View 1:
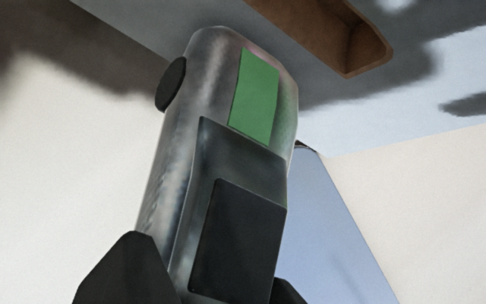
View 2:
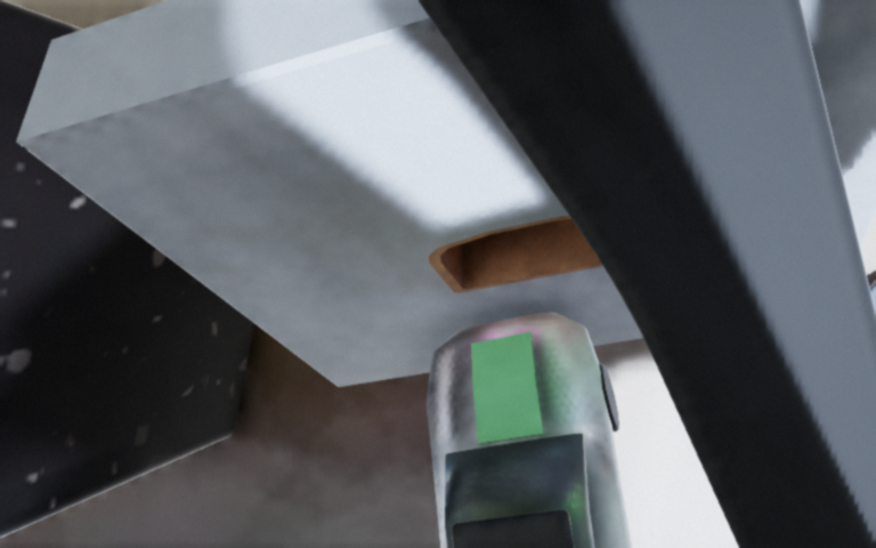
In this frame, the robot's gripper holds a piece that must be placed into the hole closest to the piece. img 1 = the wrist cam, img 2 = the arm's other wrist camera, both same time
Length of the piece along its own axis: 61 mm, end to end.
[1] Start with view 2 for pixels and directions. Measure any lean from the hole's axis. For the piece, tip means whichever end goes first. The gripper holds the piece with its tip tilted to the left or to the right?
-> The tip is tilted to the left.
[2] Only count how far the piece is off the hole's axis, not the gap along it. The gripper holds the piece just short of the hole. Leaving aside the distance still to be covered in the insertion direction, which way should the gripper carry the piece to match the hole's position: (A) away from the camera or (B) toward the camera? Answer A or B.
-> B
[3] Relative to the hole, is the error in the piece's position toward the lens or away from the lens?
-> Away from the lens
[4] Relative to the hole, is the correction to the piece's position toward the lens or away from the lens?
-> Toward the lens
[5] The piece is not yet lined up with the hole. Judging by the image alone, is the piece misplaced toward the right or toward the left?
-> Toward the left
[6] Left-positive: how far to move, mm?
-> -5.4 mm
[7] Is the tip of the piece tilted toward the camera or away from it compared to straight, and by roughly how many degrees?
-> Toward the camera, 3.4°
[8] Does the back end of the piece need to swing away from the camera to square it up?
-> No
